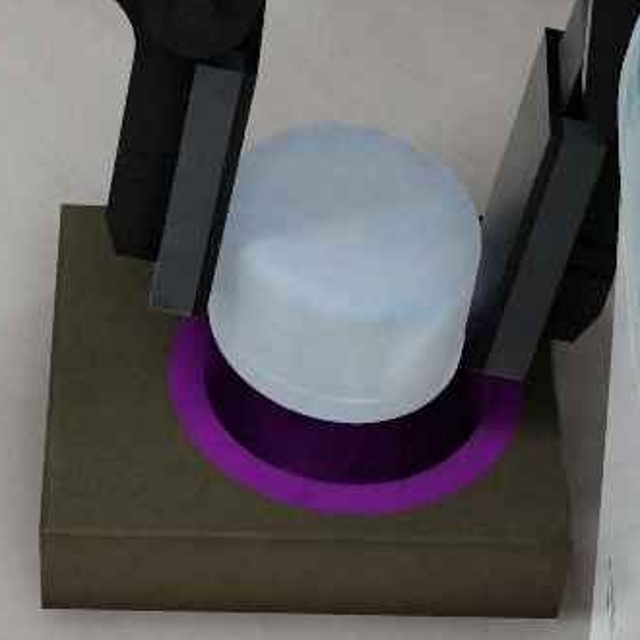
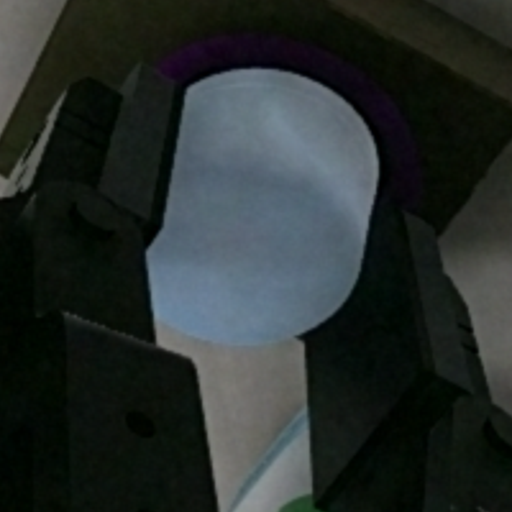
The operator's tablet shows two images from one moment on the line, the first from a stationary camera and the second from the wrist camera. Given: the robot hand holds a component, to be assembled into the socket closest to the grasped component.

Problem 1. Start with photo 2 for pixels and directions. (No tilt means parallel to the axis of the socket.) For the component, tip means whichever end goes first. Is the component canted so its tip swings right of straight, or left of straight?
Left

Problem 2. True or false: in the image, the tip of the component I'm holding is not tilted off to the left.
False

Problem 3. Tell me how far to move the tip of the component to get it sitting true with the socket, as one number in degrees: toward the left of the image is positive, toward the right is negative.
-8°

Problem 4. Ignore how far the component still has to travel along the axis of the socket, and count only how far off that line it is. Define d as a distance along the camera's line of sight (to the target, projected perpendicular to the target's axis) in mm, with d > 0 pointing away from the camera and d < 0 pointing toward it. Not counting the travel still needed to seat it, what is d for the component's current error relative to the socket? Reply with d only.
-4

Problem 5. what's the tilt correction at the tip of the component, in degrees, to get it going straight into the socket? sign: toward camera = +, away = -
-2°
